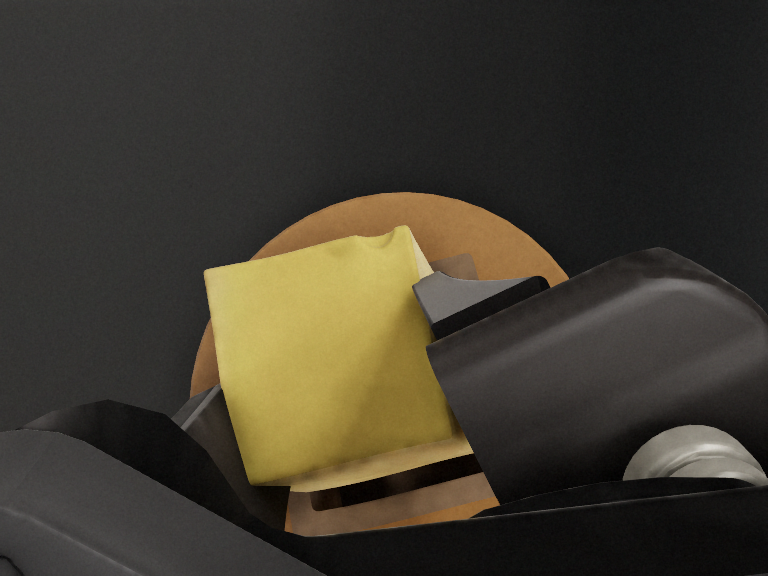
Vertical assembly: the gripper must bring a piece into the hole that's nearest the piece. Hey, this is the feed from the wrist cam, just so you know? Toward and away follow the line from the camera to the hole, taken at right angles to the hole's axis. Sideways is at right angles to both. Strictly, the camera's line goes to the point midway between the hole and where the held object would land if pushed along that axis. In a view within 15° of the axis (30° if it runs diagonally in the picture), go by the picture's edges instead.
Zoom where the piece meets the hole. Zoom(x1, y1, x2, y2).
zoom(130, 136, 570, 576)
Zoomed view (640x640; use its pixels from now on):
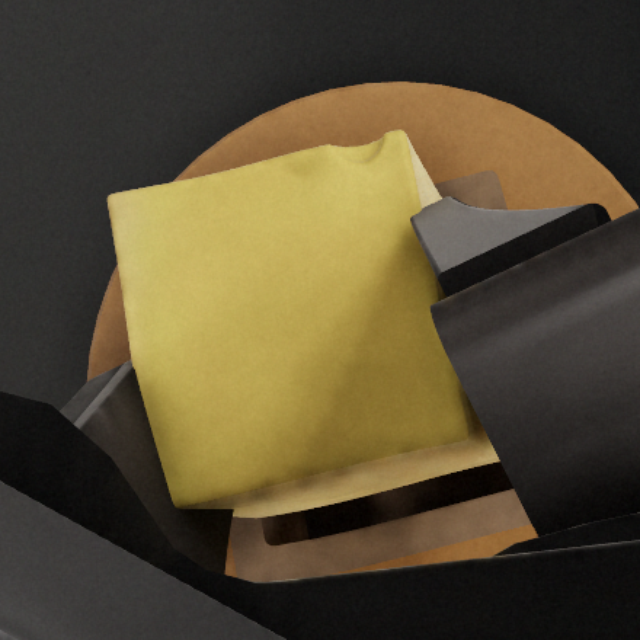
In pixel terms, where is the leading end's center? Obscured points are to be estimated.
(354, 360)
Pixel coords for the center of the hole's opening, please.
(371, 373)
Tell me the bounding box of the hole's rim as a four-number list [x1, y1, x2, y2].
[215, 202, 545, 550]
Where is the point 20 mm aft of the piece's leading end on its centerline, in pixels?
(313, 336)
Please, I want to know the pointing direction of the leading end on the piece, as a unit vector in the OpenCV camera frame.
[0.22, 0.25, 0.94]
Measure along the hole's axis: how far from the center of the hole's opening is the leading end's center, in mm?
Can't tell exactly from nearly end-on: roughly 0 to 15 mm. A look from the side would settle it.
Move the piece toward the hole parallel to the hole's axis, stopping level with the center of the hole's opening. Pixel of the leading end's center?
(355, 360)
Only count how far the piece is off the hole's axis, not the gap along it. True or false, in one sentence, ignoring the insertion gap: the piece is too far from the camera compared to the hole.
True, it is too far from the camera.
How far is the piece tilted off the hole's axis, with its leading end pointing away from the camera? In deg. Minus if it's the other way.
0
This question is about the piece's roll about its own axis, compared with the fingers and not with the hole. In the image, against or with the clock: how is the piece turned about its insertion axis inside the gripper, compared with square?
with the clock
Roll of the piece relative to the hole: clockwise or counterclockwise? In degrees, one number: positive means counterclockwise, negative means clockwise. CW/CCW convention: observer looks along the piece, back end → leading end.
0
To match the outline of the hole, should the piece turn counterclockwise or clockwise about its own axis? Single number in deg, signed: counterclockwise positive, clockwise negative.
0
